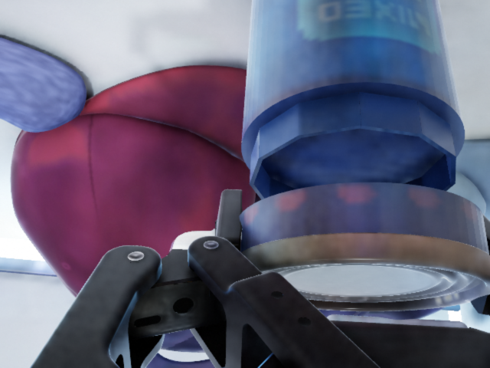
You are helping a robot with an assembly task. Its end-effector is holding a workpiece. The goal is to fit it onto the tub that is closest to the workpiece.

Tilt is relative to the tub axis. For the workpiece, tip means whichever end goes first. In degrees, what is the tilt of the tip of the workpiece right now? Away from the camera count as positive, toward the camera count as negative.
-4°
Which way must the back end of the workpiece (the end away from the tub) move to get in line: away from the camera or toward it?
Toward it
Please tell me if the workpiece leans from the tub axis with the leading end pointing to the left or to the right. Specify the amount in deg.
1 degree right
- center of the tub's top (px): [348, 184]
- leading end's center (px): [353, 229]
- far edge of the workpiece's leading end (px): [355, 258]
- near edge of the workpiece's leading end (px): [350, 182]
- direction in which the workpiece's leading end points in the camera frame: [0.05, -0.92, 0.40]
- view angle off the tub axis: 63 degrees
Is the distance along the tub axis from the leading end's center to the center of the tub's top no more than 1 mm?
no
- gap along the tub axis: 16 mm
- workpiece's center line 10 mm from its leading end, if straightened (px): [355, 259]
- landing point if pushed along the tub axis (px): [350, 184]
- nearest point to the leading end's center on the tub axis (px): [351, 228]
